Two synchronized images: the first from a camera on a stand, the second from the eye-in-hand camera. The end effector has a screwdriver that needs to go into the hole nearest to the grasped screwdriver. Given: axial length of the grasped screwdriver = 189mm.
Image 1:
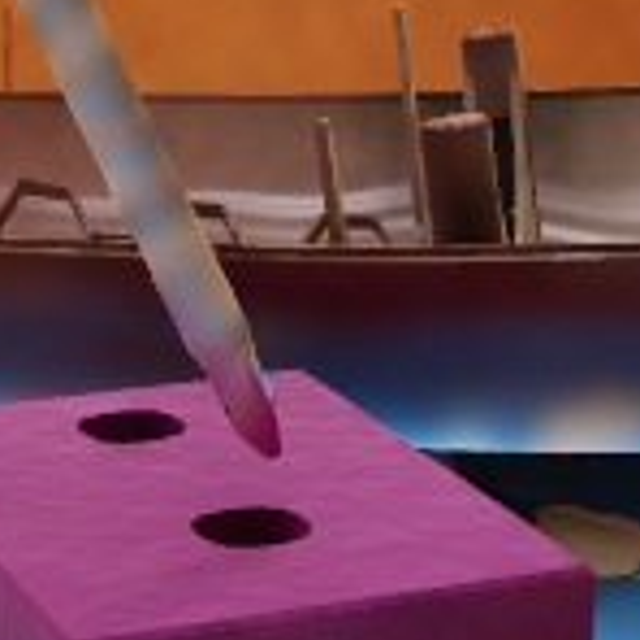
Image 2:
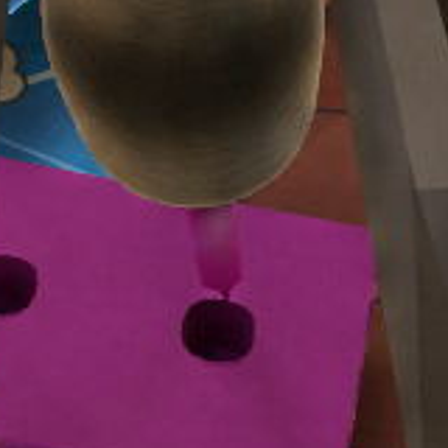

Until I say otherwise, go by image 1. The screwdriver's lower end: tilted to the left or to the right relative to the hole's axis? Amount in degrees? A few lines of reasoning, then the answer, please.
Lower end at (275, 455)
30 mm back along its center line: (108, 111)
If it were straight, that would be at (273, 55)
The difference has a component of 163.1 px to the left
At about 14.04 px/mm, that's 163.1 / 14.04 = 11.6 mm
Its top leans asin(11.6 / 30) = 23° that way, so its lower end points to the right
Answer: Right, 23 degrees
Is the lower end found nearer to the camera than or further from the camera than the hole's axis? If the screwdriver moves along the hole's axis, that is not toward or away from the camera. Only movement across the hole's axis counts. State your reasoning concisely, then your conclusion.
Image 1: lower end at (275, 455), hole at (251, 526)
Image 2: lower end at (223, 289), hole at (218, 330)
Let g be the gap along the axis, d the offset away from image 1's camera, and s the offset to the right in image 1
s ≈ 1.8 mm
In image 1 it looks 5.3 mm out along the axis: 0.94 g + 0.33 d = 5.3
In image 2 it looks 0.3 mm across the axis (right is positive): -0.86 d + 0.51 s = 0.3
Solving: g = 5.4 mm, d = 0.7 mm
Answer: Further
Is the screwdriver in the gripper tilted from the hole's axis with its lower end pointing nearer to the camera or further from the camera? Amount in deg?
Further, 11 degrees
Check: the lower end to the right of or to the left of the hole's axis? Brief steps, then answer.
Lower end at (275, 455), hole at (251, 526)
Gap along the axis ≈ 5.3 mm
Pushed straight in, it lands at (275, 523)
Its miss has a component of 23.8 px to the right
Scale that way ≈ 13.38 px/mm
Offset = 23.8 / 13.38 = 1.8 mm
Answer: Right
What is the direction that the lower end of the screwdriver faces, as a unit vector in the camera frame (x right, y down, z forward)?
[0.41, 0.82, 0.39]
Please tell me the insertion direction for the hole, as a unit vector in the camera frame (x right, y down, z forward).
[0.02, 0.97, 0.26]
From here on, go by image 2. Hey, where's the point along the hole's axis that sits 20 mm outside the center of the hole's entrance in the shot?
(224, 223)
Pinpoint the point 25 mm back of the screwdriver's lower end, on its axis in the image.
(216, 241)
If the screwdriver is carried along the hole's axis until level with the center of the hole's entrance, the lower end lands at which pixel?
(221, 316)
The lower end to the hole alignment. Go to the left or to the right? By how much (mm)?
Left, 0.3 mm
